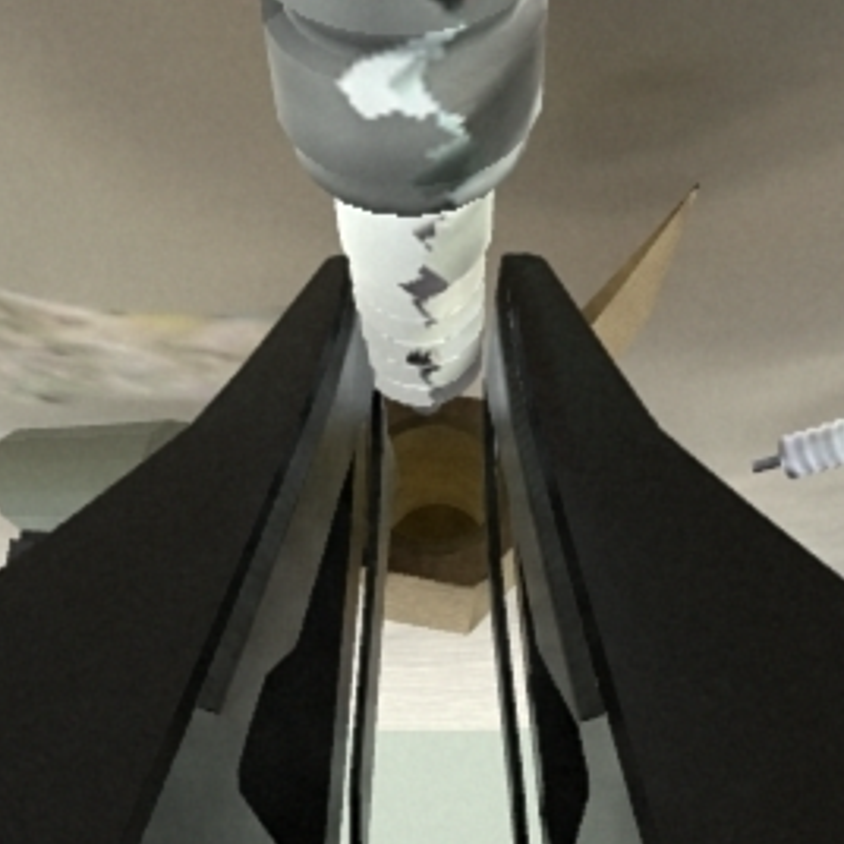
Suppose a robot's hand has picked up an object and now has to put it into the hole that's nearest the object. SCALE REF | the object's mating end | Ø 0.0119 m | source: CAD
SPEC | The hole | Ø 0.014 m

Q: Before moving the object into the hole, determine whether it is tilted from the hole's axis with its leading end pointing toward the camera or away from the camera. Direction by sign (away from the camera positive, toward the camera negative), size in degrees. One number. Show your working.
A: Leading end at (425, 401)
30 mm back along its center line: (414, 213)
If it were straight, that would be at (418, 267)
The difference has a component of 56.3 px away from the camera
At about 11.37 px/mm, that's 56.3 / 11.37 = 5.0 mm
Its tail end leans asin(5.0 / 30) = 10° that way, so its leading end points toward the camera
Answer: -10
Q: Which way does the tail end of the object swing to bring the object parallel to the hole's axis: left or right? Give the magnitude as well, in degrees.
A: 0°
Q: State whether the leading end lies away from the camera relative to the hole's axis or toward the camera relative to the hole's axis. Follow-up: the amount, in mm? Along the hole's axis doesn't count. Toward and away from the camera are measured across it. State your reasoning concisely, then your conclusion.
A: Leading end at (425, 401), hole at (434, 483)
Gap along the axis ≈ 14.9 mm
Pushed straight in, it lands at (428, 444)
Its miss has a component of 38.9 px away from the camera
Scale that way ≈ 8.28 px/mm
Offset = 38.9 / 8.28 = 4.7 mm
Answer: away, 4.7 mm
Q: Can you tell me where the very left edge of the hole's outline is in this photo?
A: (369, 485)
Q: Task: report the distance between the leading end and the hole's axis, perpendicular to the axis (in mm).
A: 4.7 mm
